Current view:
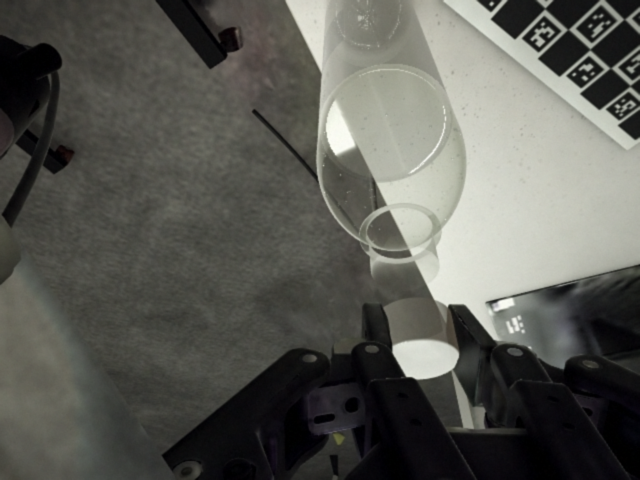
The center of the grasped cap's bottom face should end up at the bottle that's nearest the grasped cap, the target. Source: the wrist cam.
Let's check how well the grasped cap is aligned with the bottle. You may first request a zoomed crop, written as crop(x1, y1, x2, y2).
crop(290, 130, 540, 380)
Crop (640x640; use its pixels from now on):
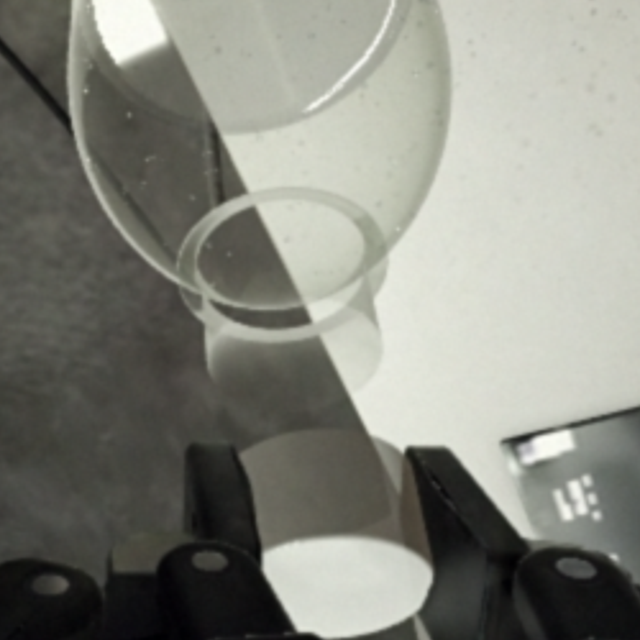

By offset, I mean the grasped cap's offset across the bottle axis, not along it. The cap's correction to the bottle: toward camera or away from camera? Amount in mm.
Toward camera, 19.6 mm.

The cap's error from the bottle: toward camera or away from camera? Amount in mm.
Away from camera, 19.6 mm.

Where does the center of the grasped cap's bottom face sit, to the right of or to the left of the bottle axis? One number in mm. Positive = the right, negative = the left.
0.3

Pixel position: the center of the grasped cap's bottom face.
(315, 486)

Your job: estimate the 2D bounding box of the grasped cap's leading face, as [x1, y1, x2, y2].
[218, 428, 414, 538]

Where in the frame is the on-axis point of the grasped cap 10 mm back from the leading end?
(323, 544)

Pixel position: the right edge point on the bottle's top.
(389, 259)

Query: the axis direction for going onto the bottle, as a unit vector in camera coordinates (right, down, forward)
[0.03, -0.71, 0.71]

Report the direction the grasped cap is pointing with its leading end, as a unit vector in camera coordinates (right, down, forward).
[0.03, -0.71, 0.70]

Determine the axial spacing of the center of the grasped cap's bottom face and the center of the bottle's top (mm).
26.9

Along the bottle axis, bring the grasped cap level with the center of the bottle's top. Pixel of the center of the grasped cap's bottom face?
(295, 354)
